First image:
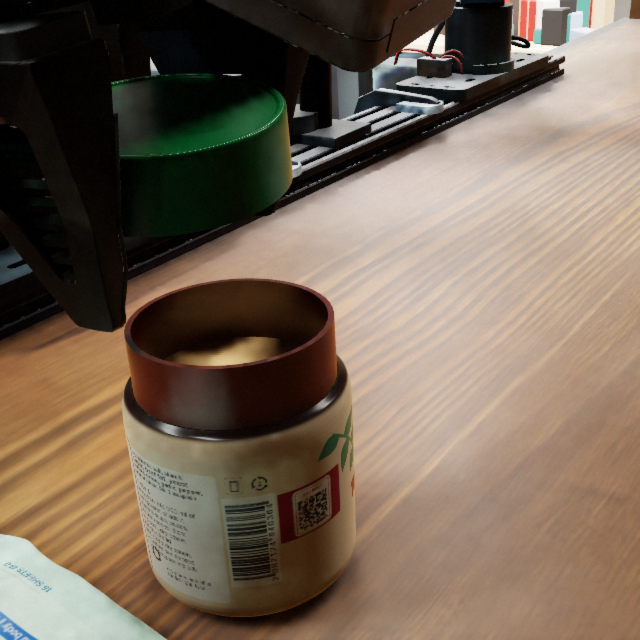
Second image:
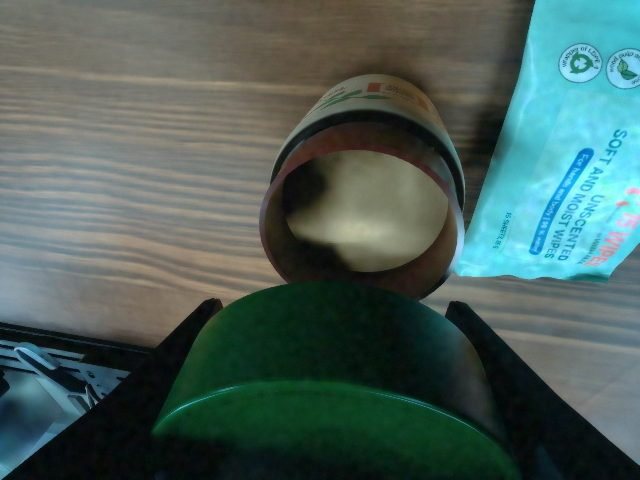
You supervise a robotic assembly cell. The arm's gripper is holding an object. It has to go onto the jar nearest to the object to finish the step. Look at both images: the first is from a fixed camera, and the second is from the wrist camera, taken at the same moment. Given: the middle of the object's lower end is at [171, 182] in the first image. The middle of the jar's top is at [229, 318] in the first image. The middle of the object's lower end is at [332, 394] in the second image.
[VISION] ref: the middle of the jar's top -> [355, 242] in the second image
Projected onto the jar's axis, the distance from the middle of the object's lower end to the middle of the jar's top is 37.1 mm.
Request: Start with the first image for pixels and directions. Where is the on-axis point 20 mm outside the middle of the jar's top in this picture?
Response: [223, 252]
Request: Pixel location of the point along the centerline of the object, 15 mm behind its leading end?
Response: [163, 130]
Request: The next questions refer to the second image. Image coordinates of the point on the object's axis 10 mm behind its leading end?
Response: [329, 438]
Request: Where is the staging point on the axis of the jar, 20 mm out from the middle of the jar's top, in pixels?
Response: [348, 289]
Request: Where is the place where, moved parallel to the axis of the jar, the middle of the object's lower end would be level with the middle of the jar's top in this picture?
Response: [349, 286]
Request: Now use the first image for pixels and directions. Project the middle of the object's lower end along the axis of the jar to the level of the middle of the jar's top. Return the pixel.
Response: [186, 304]
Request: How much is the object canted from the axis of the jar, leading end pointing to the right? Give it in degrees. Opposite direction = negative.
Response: +1
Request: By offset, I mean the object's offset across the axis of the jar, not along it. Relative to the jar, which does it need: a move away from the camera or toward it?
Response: toward
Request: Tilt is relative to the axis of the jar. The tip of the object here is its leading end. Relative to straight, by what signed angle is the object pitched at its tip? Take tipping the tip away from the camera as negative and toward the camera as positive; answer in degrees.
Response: -7°
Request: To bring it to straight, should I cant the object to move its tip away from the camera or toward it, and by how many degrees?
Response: Tip toward the camera, 7°
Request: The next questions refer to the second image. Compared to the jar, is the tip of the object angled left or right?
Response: Left.
